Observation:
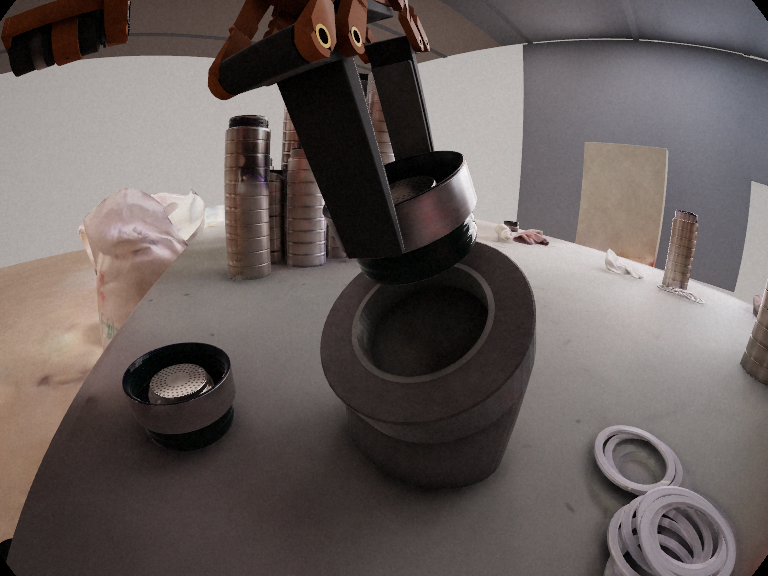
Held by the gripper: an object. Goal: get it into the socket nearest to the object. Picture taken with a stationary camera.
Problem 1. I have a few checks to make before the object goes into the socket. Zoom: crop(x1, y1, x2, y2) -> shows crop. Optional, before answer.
crop(330, 170, 640, 480)
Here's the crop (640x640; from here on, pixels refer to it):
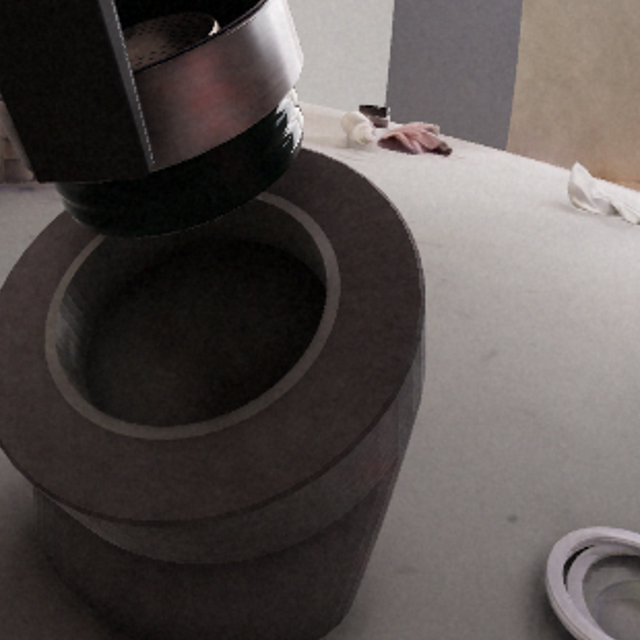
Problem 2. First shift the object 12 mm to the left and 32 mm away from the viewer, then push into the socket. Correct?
No. That move goes the wrong way. Swing the object's back end 9.9 degrees toward the viewer, pivoting on its leading end. Shift the object 12 mm to the left and 32 mm toward the viewer. Then slide it straight in.
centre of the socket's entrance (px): (184, 297)
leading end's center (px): (182, 159)
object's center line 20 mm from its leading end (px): (153, 86)
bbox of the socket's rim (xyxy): [56, 194, 326, 425]
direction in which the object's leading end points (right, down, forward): [0.37, 0.76, 0.54]
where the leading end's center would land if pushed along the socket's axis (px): (194, 187)
